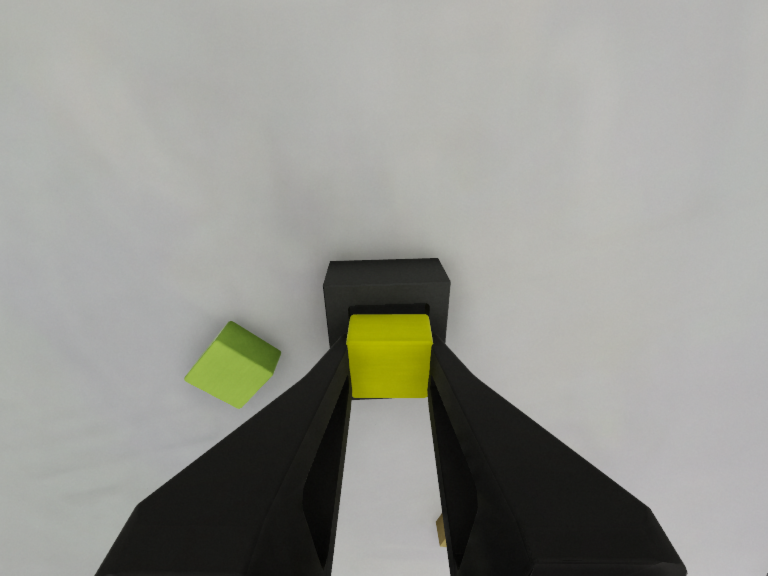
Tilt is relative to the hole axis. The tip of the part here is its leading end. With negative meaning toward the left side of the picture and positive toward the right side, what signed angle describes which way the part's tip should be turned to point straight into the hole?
-4°
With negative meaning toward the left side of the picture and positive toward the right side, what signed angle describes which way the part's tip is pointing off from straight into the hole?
+4°
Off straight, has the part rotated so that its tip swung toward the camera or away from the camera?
Toward the camera
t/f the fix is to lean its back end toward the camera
true
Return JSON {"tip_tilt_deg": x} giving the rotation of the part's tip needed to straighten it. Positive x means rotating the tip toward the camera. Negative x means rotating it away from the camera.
{"tip_tilt_deg": -7}
